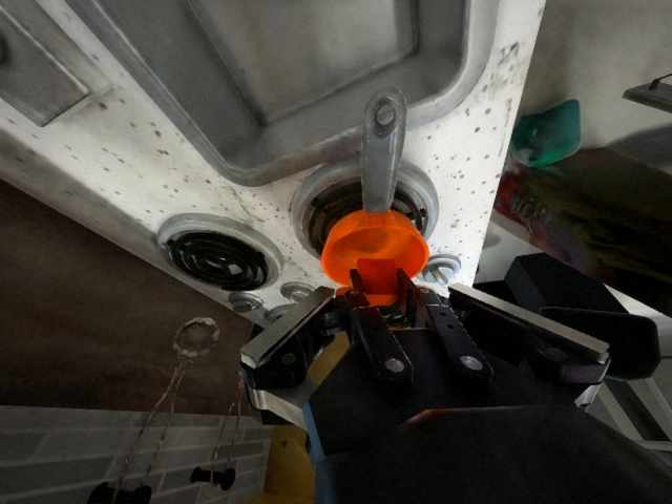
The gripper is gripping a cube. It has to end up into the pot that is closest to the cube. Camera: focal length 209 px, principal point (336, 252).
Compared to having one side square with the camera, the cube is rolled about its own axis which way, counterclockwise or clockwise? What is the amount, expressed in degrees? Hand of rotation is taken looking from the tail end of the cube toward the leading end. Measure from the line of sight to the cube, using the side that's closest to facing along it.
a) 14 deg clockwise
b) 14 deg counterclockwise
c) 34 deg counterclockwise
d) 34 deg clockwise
a
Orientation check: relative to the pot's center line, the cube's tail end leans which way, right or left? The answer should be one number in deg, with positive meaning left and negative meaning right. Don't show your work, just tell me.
0
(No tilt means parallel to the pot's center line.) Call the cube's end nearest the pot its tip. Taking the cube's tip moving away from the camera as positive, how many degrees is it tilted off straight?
-10°
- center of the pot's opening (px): (373, 263)
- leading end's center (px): (373, 266)
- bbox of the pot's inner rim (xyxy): [324, 227, 424, 288]
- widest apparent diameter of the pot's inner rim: 101 px
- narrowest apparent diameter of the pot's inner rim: 59 px
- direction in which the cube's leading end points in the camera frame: [-0.01, -0.87, 0.50]
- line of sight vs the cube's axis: 65 deg
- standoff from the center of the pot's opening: 2.9 mm
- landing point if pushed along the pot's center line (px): (372, 263)
